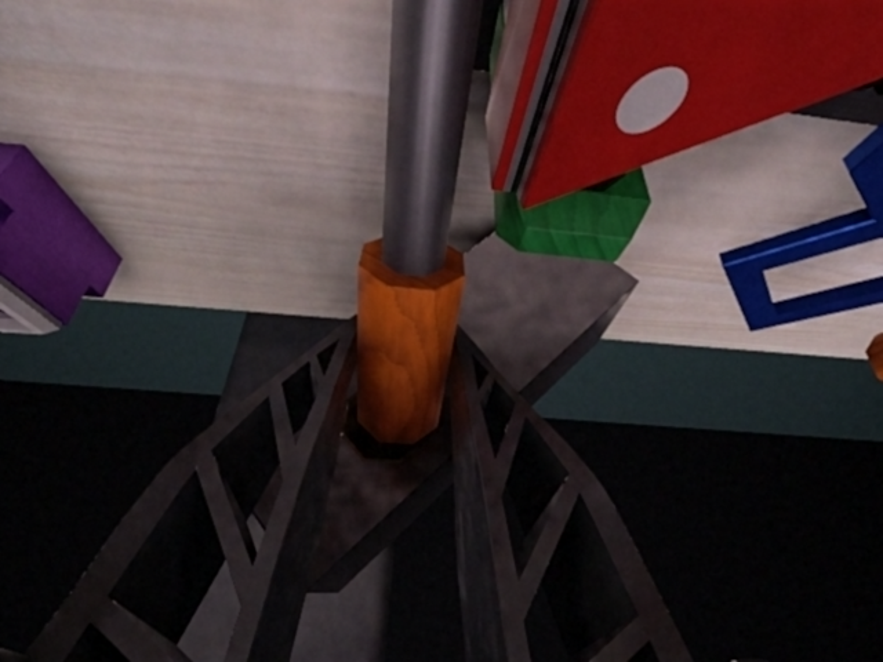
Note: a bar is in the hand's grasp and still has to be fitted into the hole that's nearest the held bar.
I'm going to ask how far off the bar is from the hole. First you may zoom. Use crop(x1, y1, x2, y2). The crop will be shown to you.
crop(210, 150, 560, 500)
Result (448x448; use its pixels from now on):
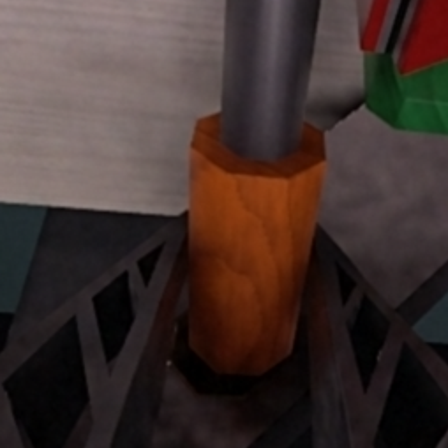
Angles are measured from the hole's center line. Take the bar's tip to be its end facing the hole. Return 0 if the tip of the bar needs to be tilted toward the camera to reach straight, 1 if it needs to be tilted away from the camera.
1
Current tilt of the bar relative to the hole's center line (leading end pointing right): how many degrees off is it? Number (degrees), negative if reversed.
-9.7
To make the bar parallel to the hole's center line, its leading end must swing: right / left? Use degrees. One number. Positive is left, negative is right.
-9.7
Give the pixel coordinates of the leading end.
(241,334)
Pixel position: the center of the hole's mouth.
(225,343)
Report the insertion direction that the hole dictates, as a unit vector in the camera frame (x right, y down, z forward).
[-0.03, 0.50, 0.86]
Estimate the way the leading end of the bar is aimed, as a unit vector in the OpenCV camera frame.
[-0.12, 0.76, 0.64]
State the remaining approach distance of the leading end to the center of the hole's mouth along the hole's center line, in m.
0.004 m
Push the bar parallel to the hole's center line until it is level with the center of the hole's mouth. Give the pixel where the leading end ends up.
(242,342)
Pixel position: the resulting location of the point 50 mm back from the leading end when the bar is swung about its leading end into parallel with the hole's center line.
(214,151)
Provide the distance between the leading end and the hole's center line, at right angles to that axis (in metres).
0.003 m
